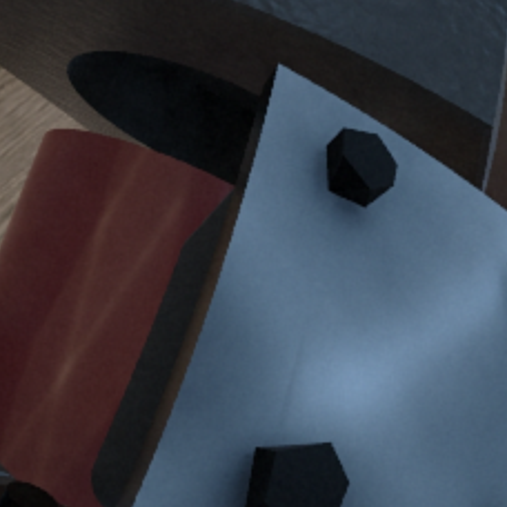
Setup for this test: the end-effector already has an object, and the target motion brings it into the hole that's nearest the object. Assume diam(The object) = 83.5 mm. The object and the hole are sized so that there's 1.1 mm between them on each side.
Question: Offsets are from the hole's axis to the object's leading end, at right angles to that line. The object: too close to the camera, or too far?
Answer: Too far
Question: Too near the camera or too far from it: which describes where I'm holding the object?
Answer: Too far from it.
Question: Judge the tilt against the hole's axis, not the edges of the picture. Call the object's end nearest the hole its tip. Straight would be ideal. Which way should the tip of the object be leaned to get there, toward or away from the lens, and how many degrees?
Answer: Toward the lens, 3.2°
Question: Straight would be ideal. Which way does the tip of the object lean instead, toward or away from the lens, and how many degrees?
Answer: Away from the lens, 3.2°
